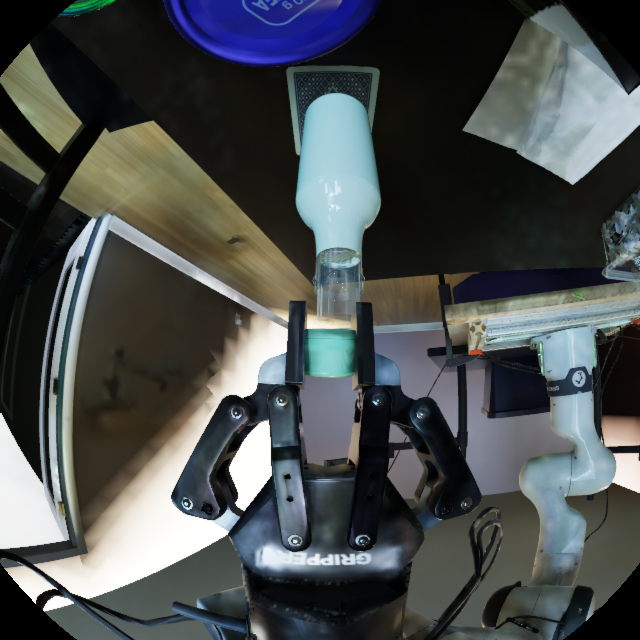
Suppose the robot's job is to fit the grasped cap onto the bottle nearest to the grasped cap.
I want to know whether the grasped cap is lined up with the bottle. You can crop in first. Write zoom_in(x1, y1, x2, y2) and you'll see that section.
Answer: zoom_in(270, 290, 380, 400)
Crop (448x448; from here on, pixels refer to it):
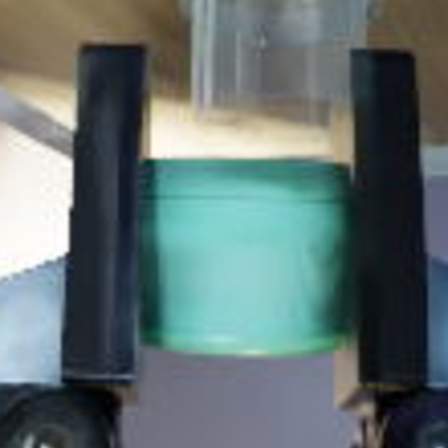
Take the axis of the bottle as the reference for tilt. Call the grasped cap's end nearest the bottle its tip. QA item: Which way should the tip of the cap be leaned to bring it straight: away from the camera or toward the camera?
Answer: The tip should be leaned 10.1° away from the camera.
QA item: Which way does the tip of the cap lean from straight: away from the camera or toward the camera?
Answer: The tip leans 10.1° toward the camera.
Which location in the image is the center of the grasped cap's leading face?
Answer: (245, 164)
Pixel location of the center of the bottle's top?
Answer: (280, 120)
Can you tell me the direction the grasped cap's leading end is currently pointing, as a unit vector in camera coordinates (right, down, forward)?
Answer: [0.03, -0.99, 0.10]
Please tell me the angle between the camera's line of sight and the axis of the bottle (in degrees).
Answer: 74.0°
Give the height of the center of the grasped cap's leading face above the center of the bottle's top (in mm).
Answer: 4.7 mm
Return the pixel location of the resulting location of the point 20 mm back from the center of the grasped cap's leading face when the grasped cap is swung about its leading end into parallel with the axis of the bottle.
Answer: (242, 340)
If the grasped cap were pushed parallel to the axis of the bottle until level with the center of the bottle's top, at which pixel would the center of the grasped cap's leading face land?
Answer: (245, 124)
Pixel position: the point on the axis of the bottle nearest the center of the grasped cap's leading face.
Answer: (279, 160)
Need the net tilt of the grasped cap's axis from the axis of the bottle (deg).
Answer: 10.2°
